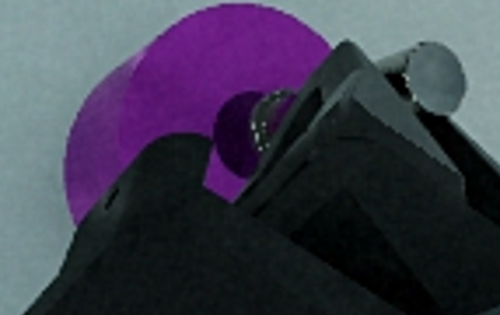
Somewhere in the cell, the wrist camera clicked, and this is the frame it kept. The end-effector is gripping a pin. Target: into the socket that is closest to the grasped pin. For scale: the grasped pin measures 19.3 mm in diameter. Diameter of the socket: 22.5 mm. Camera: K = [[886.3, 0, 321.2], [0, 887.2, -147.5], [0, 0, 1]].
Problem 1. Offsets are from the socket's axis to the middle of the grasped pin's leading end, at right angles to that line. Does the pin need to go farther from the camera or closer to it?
Farther from the camera, by 2 mm.
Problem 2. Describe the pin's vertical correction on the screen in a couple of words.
Move it up
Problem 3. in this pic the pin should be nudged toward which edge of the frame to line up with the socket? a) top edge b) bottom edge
a
